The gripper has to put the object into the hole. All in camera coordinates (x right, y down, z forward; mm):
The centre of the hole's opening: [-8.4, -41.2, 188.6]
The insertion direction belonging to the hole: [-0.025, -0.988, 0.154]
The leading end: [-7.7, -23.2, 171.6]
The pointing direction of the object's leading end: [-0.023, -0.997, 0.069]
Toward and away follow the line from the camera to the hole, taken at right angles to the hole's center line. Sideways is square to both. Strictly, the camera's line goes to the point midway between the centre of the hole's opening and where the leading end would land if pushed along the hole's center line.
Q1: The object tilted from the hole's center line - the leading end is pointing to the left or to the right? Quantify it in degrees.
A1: 0°
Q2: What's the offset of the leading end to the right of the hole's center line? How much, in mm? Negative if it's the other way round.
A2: 0
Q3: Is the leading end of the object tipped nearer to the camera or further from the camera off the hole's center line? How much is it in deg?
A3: nearer, 5°
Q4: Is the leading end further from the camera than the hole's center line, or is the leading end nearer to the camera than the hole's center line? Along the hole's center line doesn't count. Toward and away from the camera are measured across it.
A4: nearer
